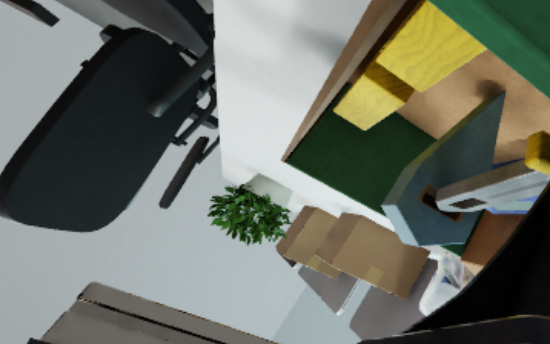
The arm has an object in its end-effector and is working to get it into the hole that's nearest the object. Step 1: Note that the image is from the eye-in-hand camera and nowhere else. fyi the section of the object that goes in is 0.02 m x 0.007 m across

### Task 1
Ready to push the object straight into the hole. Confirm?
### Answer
No. Swing the object's tail end 7° down in the image and 9° closer to the camera, pivoting on its leading end. Turn it 15° clockwise, as seen from its tail end. Then push it straight in.

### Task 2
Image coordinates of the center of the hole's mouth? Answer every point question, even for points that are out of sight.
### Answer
x=443, y=203

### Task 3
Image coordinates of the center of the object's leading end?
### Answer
x=443, y=203

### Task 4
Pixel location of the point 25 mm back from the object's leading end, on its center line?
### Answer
x=470, y=195

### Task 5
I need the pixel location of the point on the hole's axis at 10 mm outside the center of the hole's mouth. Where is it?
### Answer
x=450, y=203

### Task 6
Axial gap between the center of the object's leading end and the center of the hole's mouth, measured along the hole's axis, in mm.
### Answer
1.8 mm

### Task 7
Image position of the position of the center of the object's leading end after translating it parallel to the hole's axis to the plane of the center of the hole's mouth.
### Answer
x=442, y=203
